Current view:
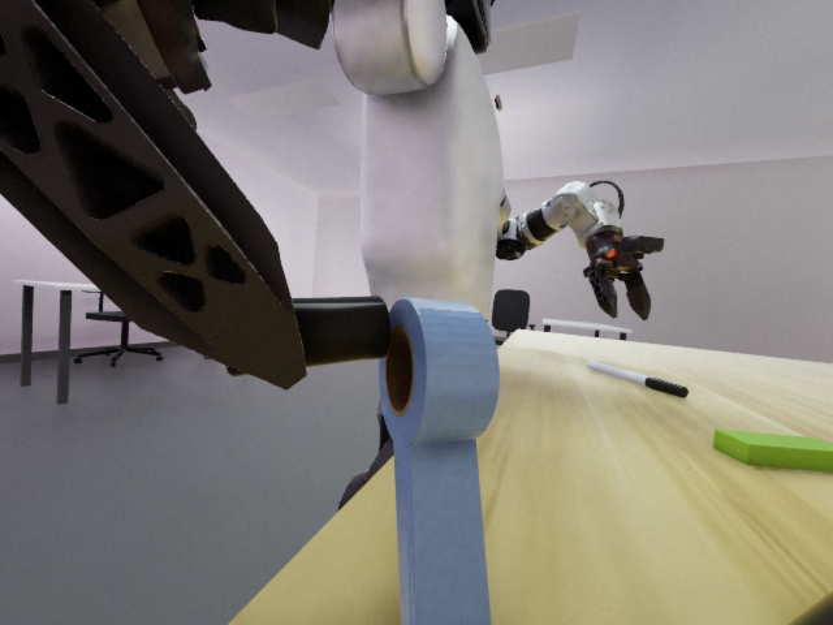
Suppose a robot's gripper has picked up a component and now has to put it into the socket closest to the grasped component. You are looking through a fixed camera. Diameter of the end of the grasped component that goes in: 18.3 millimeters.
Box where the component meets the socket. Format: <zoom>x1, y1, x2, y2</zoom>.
<zoom>220, 180, 470, 430</zoom>
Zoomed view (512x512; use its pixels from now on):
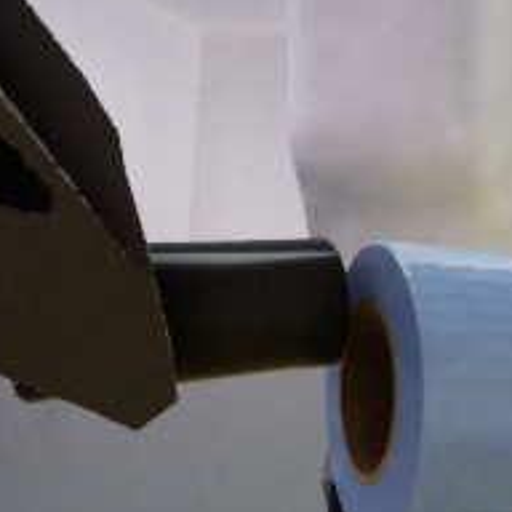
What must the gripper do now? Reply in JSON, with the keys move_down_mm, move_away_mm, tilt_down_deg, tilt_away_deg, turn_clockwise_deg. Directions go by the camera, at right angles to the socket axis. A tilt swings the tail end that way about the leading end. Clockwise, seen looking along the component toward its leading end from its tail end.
{"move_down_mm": 11.7, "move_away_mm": -8.5, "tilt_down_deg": -7, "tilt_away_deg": 1, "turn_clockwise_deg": 0}
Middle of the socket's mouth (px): (364, 388)
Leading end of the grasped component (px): (330, 301)
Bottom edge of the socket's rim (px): (361, 473)
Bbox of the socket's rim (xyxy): [340, 306, 393, 475]
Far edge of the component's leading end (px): (313, 304)
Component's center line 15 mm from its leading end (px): (222, 309)
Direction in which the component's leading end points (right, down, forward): [0.91, -0.05, 0.41]
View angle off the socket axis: 71°
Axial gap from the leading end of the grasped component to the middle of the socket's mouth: 2.5 mm
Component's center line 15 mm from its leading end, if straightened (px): (222, 296)
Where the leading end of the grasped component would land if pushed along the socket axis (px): (347, 302)
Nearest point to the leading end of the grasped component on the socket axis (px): (345, 388)
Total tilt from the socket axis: 7°
